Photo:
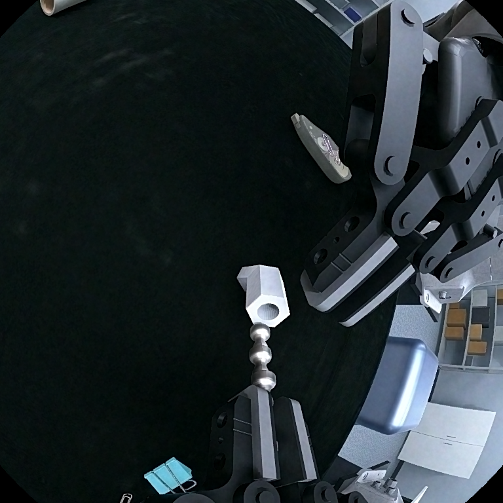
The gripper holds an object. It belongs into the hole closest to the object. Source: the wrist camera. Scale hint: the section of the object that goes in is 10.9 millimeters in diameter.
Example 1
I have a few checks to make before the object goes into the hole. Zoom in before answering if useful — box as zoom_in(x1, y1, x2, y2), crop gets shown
zoom_in(210, 290, 330, 410)
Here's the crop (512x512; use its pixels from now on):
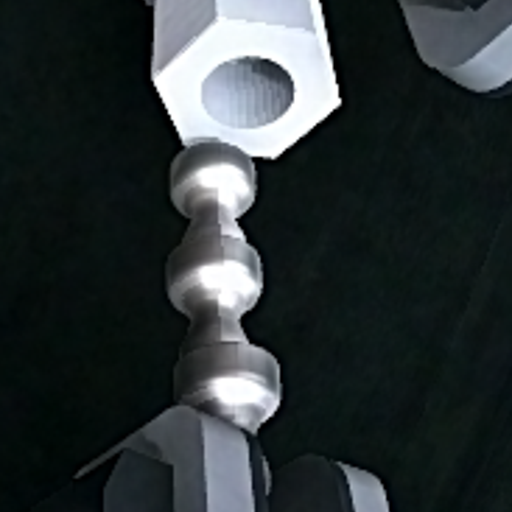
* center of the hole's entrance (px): [247, 93]
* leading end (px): [212, 170]
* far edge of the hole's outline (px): [249, 129]
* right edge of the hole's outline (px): [295, 90]
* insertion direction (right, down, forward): [0.01, -0.41, 0.91]
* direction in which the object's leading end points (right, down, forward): [0.01, -0.42, 0.91]
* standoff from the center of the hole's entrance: 2.2 mm
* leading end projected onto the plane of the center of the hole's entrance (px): [212, 158]
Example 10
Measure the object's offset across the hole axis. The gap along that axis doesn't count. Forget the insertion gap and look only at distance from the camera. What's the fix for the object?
Move it toward the camera.
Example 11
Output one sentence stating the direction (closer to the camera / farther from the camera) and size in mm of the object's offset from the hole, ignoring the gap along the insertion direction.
The object is 10.8 mm farther from the camera.
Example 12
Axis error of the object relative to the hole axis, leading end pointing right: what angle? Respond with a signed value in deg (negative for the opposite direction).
0
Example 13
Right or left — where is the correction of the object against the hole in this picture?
Right
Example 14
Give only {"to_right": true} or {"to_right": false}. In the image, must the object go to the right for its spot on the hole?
{"to_right": true}
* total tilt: 0°
